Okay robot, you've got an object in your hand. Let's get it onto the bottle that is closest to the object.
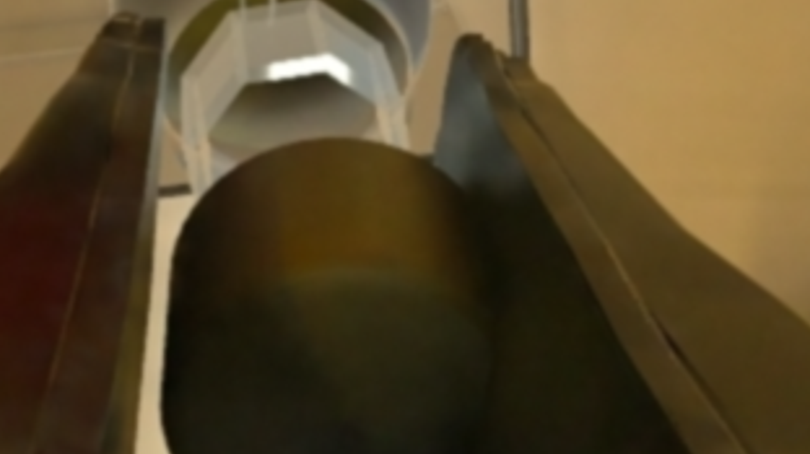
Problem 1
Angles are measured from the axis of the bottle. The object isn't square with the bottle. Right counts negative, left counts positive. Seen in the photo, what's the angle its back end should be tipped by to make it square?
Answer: -3°

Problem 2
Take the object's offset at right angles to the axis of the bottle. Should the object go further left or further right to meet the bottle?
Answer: left

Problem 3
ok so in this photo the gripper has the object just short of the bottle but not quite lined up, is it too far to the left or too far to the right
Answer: too far to the right

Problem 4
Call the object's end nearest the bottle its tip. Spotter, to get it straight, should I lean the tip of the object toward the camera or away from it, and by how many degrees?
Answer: Away from the camera, 4°

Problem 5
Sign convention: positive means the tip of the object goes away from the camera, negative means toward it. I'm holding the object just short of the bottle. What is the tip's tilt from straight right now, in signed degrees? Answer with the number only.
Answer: -4

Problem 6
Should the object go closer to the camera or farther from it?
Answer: Closer
